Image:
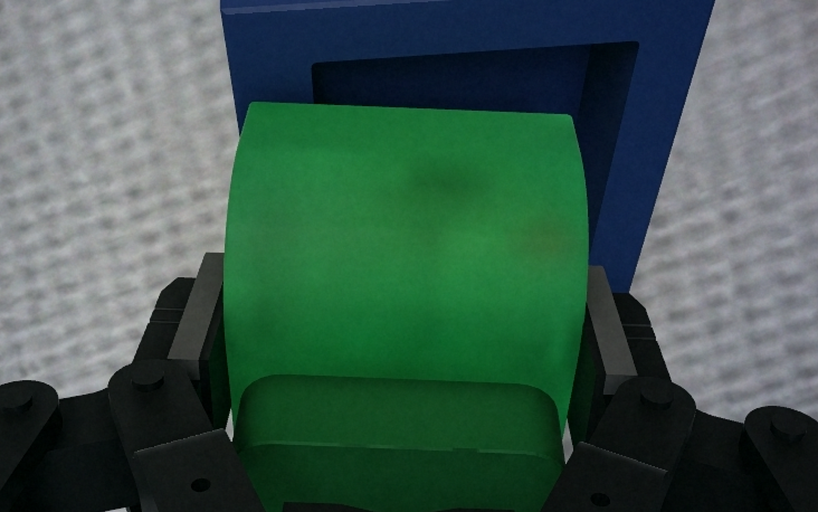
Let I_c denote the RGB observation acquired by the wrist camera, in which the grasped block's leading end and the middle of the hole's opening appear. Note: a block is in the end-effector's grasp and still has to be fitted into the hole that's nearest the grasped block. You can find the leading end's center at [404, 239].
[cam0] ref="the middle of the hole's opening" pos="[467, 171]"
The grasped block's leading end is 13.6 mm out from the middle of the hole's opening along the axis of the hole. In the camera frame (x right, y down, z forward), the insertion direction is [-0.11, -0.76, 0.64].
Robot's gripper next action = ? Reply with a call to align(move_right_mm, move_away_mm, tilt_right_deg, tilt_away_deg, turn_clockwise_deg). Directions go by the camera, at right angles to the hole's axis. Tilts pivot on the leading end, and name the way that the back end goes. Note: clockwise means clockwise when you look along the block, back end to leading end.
align(15.9, -2.2, 6, 13, -2)
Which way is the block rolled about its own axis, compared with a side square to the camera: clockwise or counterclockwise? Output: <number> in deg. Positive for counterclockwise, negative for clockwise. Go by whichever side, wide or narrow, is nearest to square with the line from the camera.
-1
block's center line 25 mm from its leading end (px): [402, 316]
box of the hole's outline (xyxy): [310, 40, 640, 278]
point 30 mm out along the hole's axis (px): [491, 278]
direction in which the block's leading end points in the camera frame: [0.02, -0.61, 0.79]
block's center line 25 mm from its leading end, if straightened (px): [419, 334]
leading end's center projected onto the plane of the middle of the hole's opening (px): [396, 192]
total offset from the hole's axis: 16.1 mm
